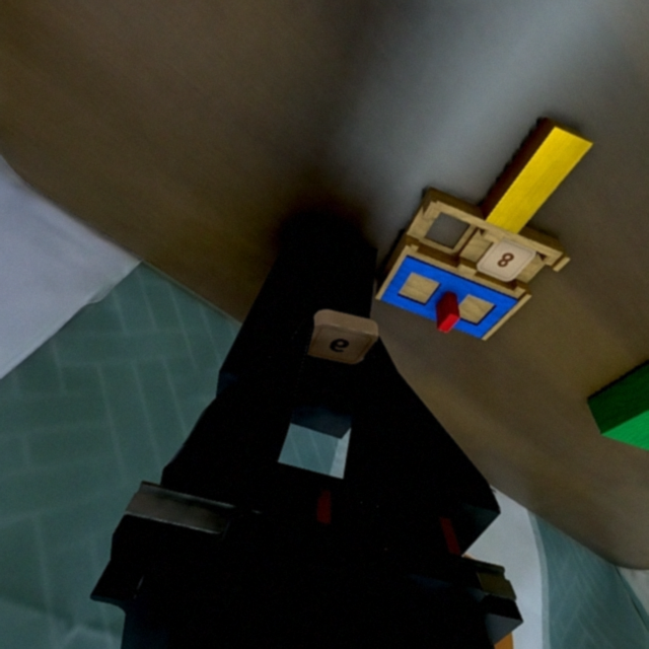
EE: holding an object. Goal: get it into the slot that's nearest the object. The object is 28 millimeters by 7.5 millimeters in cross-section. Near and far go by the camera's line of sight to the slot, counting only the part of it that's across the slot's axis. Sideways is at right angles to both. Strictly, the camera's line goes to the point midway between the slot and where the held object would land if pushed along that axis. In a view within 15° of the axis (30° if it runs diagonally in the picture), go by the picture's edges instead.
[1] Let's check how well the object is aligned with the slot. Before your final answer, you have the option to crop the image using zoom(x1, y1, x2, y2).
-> zoom(260, 280, 400, 420)
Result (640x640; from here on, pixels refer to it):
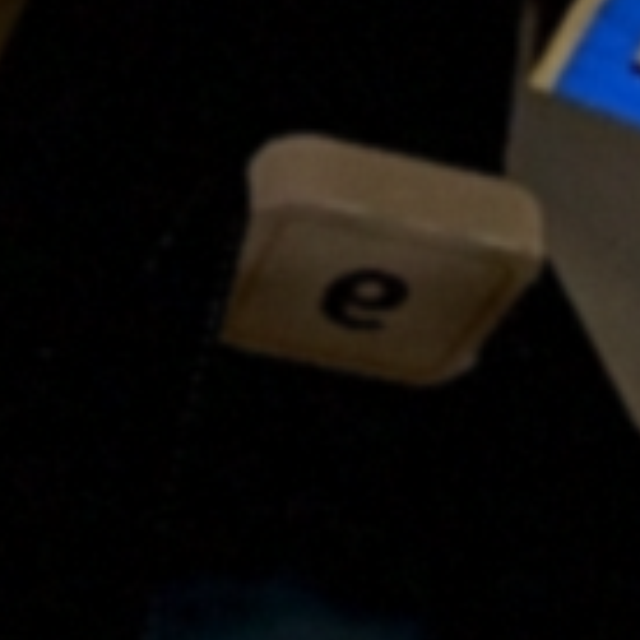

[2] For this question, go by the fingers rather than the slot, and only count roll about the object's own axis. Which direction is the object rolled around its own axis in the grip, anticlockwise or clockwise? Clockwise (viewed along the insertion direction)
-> anticlockwise

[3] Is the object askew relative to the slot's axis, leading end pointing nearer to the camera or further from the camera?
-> further

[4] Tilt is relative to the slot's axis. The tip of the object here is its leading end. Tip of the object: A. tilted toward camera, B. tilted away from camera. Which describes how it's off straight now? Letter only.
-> B

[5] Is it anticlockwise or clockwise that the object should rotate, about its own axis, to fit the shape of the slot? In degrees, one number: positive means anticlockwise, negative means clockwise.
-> -8

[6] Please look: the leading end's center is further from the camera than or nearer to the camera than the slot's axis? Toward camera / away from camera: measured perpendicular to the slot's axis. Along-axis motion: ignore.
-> further
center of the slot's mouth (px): (295, 350)
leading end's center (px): (323, 337)
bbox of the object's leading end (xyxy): [206, 282, 435, 391]
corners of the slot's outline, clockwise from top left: (174, 277), (428, 364), (419, 425), (155, 336)
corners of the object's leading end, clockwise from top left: (213, 282), (435, 330), (433, 391), (206, 344)
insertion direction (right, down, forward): [-0.29, 0.65, 0.70]
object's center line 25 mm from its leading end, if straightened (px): (406, 178)
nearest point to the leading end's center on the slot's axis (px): (300, 341)
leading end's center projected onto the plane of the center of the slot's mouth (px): (318, 346)
